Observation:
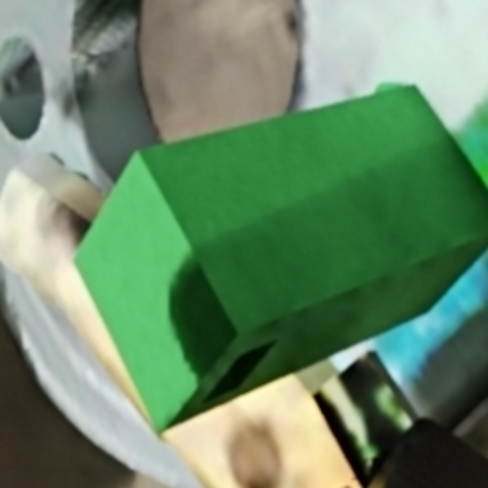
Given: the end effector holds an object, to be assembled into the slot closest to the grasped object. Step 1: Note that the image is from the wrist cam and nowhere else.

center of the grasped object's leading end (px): [342, 372]
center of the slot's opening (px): [239, 372]
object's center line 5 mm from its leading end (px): [363, 407]
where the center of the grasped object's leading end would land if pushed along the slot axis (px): [325, 341]
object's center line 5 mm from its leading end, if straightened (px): [363, 407]
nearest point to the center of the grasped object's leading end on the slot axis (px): [257, 405]
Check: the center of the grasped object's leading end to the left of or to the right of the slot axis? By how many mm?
11 mm right
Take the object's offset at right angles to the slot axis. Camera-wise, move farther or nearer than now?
Nearer
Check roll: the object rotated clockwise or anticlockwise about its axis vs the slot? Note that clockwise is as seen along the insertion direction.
clockwise
